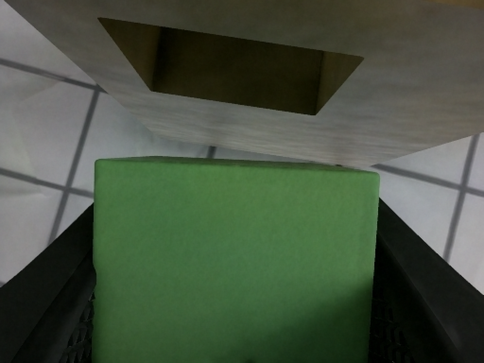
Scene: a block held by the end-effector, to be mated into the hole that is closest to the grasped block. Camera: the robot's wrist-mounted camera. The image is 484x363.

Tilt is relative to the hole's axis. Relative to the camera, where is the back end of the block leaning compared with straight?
Away from the camera
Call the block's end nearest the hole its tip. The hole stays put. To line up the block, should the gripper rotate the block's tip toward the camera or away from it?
Rotate the tip 7° away from the camera.
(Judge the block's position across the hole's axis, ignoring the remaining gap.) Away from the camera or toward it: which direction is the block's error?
Toward the camera.
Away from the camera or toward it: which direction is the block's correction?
Away from the camera.
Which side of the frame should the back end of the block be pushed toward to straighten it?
Left
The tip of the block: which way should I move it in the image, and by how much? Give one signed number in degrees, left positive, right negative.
-6°
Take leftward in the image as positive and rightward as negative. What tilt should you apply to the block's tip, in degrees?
-6°
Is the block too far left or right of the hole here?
right
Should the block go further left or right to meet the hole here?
left
